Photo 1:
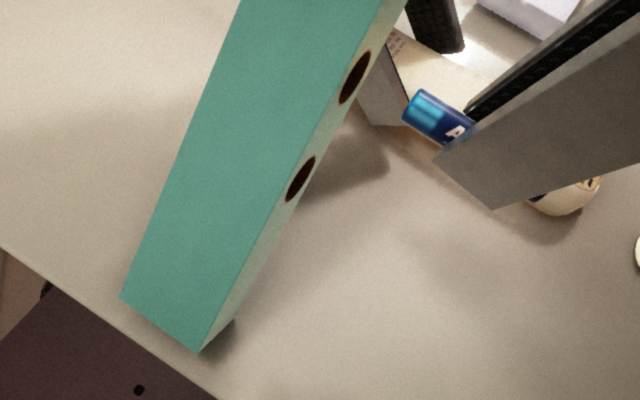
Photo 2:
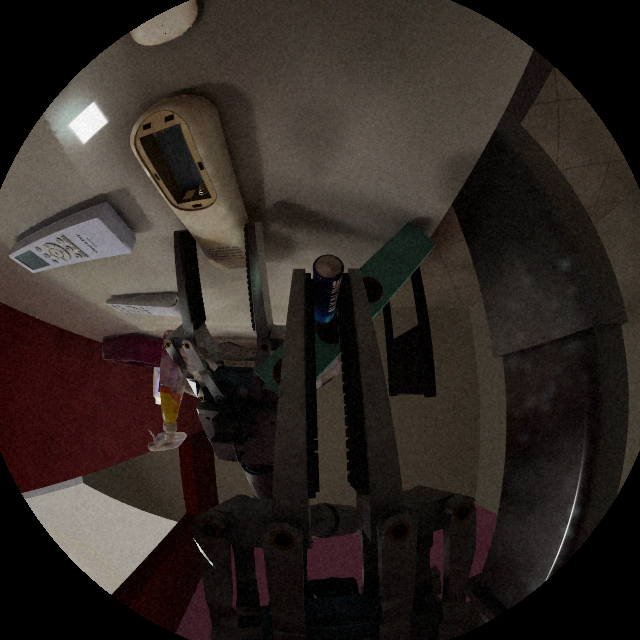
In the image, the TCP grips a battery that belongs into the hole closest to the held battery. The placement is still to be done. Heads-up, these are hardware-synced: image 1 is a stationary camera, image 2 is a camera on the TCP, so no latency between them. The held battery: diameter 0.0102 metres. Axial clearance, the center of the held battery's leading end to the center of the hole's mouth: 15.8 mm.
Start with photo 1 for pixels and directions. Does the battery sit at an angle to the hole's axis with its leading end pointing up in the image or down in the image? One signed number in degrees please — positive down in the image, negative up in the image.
-2

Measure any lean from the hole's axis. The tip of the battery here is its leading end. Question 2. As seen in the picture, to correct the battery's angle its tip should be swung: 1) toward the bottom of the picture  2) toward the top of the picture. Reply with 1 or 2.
1

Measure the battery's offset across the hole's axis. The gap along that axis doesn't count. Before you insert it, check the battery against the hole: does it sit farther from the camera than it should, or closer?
Farther

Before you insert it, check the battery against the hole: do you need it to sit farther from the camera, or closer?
Closer
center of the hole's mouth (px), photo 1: [354, 78]
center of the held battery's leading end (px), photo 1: [409, 103]
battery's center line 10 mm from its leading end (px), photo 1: [440, 122]
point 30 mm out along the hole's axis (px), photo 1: [451, 134]
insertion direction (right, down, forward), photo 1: [-0.83, -0.53, 0.14]
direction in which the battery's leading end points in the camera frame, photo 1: [-0.83, -0.55, 0.10]
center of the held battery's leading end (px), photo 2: [323, 313]
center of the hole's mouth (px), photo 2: [331, 328]
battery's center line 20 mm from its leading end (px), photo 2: [325, 296]
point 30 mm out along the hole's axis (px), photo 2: [336, 311]
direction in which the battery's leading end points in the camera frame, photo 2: [-0.03, 0.33, 0.94]
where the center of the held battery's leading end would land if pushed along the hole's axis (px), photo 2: [322, 322]
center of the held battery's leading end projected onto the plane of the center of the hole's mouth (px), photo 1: [361, 75]
